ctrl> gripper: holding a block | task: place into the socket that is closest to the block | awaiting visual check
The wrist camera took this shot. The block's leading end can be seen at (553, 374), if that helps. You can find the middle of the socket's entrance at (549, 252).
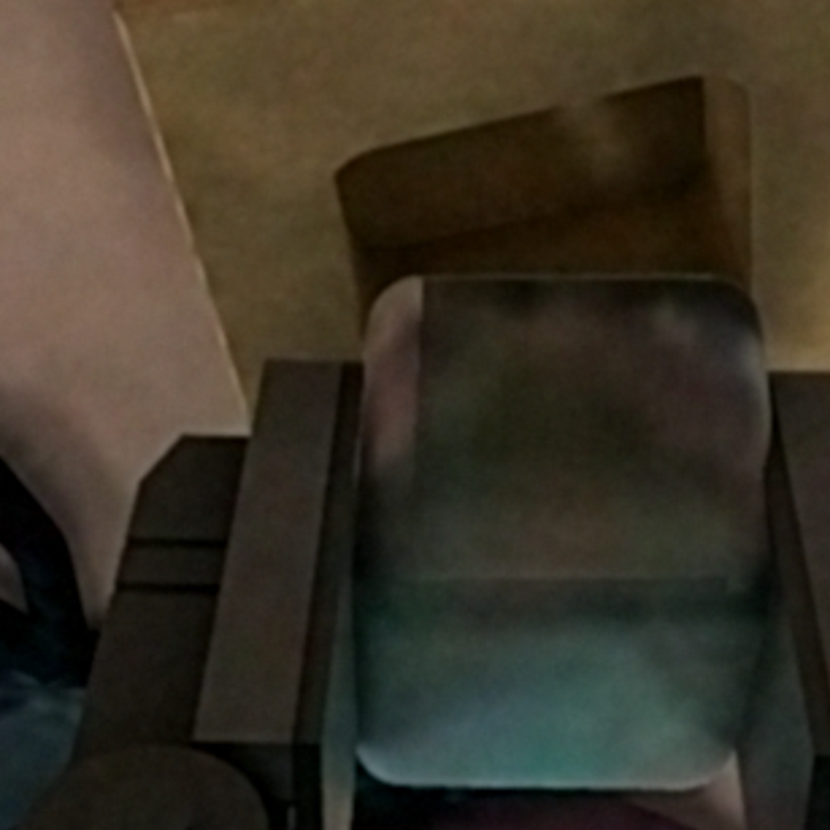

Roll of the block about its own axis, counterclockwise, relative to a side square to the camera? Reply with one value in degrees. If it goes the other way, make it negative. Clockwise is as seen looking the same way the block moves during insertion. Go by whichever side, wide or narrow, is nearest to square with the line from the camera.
-4

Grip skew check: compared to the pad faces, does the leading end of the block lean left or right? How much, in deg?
0 degrees

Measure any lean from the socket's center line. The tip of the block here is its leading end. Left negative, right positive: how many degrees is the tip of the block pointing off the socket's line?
10°

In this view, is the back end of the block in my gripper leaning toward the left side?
Yes

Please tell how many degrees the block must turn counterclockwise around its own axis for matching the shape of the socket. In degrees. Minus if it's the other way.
8

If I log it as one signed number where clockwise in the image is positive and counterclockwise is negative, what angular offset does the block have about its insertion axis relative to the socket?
8°

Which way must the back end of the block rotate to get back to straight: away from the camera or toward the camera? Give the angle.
Away from the camera, 2°

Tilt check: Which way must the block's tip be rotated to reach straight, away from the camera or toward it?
The tip must be rotated 2° toward the camera.

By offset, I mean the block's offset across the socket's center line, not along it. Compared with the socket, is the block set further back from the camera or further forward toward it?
Further back

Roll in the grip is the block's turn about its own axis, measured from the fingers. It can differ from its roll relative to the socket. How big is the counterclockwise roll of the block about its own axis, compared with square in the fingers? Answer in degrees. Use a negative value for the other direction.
-1
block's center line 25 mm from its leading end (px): (554, 699)
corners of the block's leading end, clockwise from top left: (377, 247), (755, 262), (708, 486), (376, 474)
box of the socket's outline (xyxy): [310, 65, 752, 413]
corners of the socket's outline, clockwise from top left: (310, 145), (750, 65), (752, 343), (375, 413)
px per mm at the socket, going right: 14.8
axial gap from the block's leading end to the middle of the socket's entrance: 4.6 mm
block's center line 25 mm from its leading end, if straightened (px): (623, 697)
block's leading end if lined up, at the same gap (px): (561, 304)
